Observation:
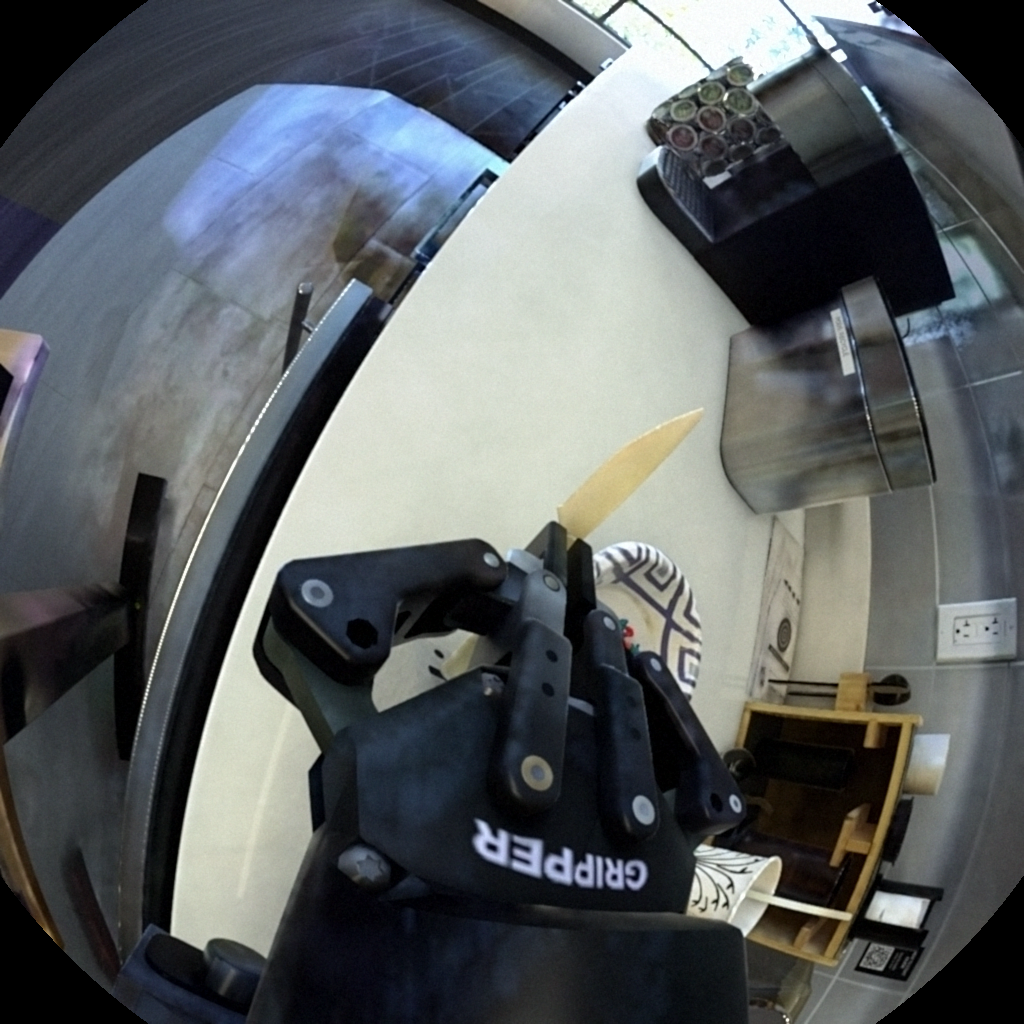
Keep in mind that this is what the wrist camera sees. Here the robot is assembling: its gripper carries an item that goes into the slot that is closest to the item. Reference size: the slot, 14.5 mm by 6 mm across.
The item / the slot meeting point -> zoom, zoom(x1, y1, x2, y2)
zoom(400, 630, 500, 730)
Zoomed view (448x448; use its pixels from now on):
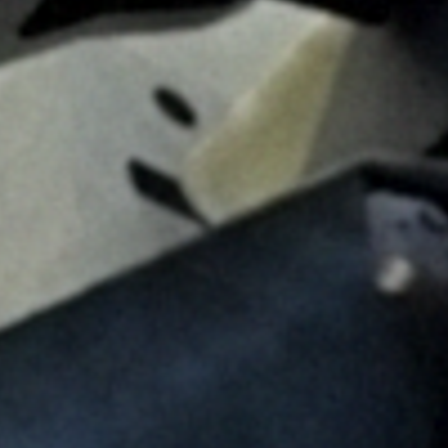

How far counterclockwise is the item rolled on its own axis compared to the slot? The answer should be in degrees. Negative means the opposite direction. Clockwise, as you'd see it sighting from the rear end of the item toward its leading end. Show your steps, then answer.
Across its leading end, its midline runs from (174, 192) to (259, 250)
Matched to the slot, that would run from (172, 202) to (260, 239)
So it's rolled about 19° clockwise
=> -19

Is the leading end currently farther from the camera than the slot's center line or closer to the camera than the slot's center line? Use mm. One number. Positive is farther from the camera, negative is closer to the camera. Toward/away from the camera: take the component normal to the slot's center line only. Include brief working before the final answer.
Leading end at (216, 221), slot at (186, 201)
Gap along the axis ≈ 2.8 mm
Pushed straight in, it lands at (200, 238)
Its miss has a component of 18.5 px closer to the camera
Scale that way ≈ 5.1 px/mm
Offset = 18.5 / 5.1 = 3.6 mm
=> -3.6
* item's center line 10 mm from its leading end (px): (274, 158)
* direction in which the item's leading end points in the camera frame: [-0.61, 0.76, 0.22]
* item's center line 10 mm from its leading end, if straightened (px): (279, 156)
